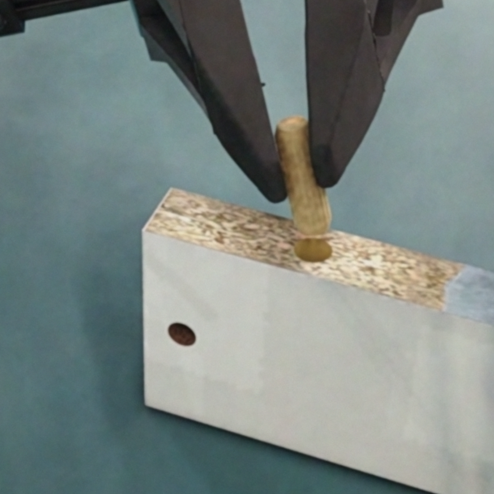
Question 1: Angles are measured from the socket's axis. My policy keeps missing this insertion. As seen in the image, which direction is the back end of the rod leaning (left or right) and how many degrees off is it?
Left, 15 degrees
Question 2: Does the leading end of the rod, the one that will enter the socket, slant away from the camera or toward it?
toward
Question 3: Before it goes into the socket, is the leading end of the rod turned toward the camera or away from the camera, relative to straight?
toward
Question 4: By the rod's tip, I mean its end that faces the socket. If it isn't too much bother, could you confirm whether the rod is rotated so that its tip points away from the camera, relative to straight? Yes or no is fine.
No
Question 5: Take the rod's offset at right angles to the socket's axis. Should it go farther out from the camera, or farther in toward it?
Farther in toward the camera, 1.8 mm.
